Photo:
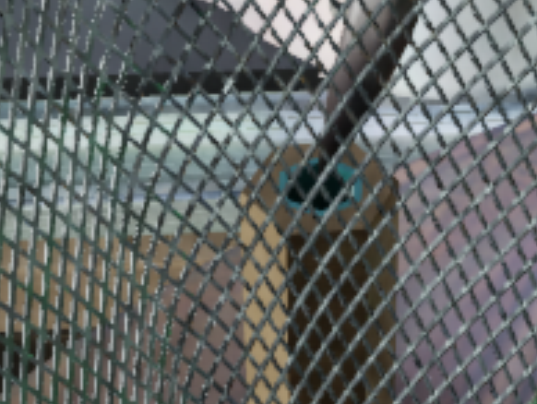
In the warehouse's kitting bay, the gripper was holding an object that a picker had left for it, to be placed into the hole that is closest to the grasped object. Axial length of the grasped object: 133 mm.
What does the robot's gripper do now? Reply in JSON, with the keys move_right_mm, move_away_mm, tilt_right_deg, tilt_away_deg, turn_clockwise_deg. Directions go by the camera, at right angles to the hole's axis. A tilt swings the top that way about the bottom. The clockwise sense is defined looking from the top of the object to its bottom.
{"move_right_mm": -0.3, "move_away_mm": 0.3, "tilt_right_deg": -18, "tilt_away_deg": -7, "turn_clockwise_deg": 0}
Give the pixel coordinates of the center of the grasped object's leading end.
(322, 177)
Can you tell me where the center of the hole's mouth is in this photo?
(320, 186)
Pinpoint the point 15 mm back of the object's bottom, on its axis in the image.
(358, 80)
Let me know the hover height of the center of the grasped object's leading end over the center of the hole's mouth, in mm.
1.7 mm
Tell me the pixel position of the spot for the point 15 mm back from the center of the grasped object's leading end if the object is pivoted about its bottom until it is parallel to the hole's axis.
(321, 84)
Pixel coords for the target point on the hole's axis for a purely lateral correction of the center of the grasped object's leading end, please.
(320, 175)
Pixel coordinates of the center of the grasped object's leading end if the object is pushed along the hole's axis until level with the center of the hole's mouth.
(322, 187)
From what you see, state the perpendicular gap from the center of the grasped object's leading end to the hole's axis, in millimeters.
0.4 mm
